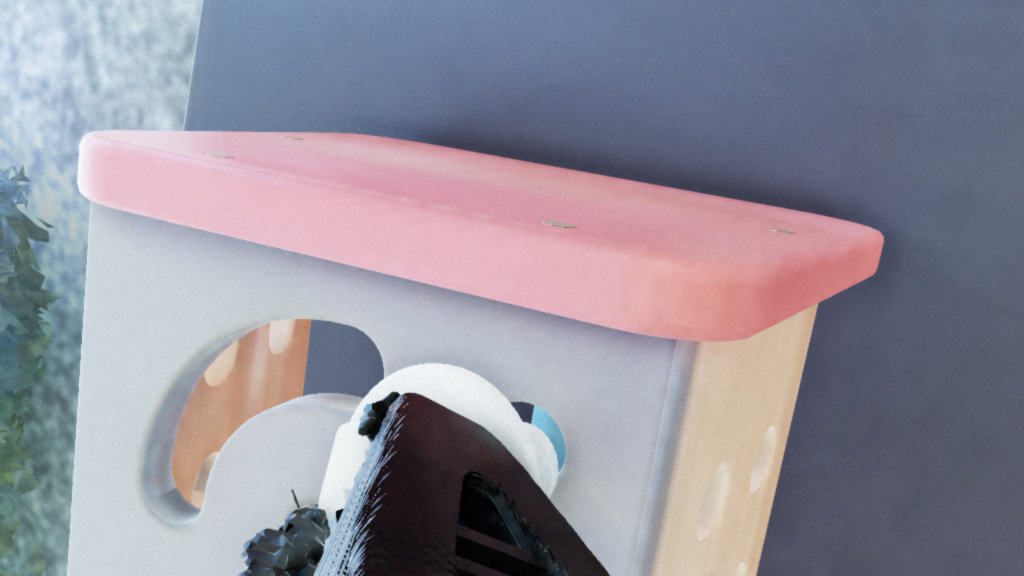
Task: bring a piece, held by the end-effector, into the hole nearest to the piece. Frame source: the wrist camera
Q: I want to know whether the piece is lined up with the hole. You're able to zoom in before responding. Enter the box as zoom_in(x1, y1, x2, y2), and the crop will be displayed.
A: zoom_in(400, 360, 610, 570)
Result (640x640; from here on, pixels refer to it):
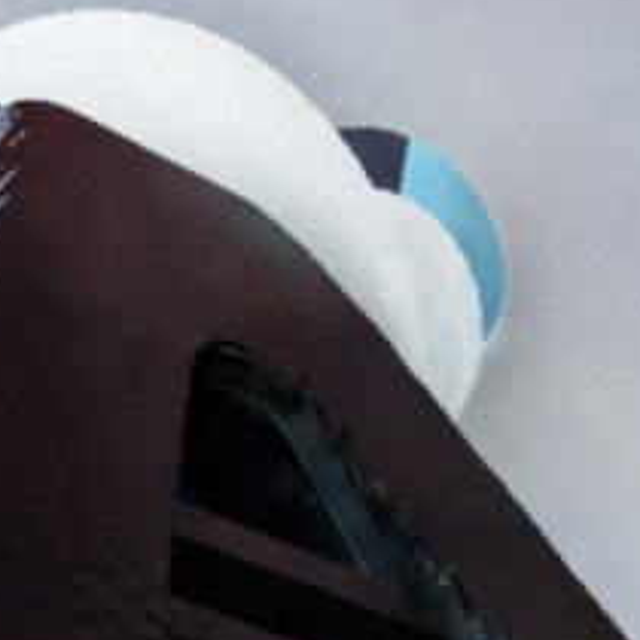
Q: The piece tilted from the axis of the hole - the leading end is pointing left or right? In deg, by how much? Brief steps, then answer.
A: Leading end at (383, 320)
10 mm back along its center line: (278, 341)
If it were straight, that would be at (309, 382)
The difference has a component of 34.1 px left
At about 18.66 px/mm, that's 34.1 / 18.66 = 1.8 mm
Its rear end leans asin(1.8 / 10) = 10° that way, so its leading end points right
=> right, 10°
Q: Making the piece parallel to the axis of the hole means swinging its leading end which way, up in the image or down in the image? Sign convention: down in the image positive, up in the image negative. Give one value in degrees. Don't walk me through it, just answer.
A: -10
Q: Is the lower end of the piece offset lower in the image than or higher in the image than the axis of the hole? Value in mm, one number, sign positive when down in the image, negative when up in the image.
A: 0.8
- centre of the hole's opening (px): (368, 266)
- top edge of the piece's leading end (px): (396, 191)
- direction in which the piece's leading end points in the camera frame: [0.54, 0.06, 0.84]
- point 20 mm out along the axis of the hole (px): (214, 384)
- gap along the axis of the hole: 5.8 mm
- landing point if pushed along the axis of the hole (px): (422, 288)
